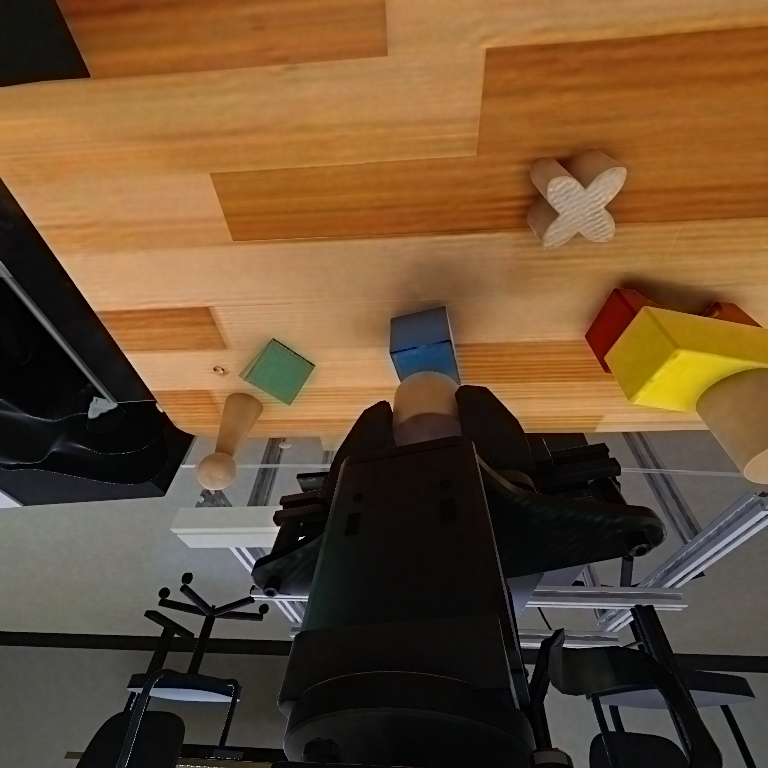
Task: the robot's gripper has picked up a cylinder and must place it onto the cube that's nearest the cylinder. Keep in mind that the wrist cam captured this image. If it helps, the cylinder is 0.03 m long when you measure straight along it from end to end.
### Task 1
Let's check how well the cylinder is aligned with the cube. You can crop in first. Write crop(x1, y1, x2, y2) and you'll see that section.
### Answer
crop(290, 240, 540, 490)
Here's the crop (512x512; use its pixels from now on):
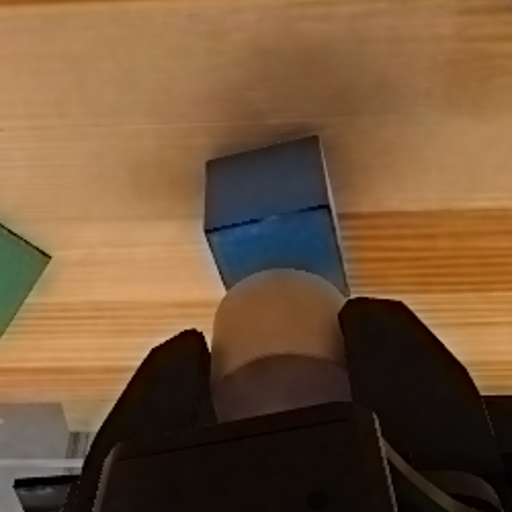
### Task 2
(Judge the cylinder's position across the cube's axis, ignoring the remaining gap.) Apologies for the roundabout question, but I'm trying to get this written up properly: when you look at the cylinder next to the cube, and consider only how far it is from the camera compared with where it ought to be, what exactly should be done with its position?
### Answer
Move it farther from the camera
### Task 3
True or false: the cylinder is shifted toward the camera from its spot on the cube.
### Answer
True
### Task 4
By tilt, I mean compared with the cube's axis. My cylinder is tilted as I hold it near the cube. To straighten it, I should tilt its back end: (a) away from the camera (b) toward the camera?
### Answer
a
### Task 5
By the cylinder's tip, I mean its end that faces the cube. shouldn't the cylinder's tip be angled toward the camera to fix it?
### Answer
yes
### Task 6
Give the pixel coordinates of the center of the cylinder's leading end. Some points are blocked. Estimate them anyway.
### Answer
(282, 328)
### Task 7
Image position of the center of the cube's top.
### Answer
(279, 266)
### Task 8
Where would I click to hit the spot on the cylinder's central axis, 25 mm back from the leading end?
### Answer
(287, 402)
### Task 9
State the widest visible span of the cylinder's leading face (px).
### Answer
140 px
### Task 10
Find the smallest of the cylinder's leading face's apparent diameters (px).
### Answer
117 px
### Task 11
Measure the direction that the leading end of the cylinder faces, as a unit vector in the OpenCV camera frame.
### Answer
[0.07, -0.49, 0.87]
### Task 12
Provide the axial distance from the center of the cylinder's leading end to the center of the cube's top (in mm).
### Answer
23.4 mm
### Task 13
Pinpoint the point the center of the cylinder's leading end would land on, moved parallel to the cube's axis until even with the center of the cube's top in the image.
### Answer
(278, 255)
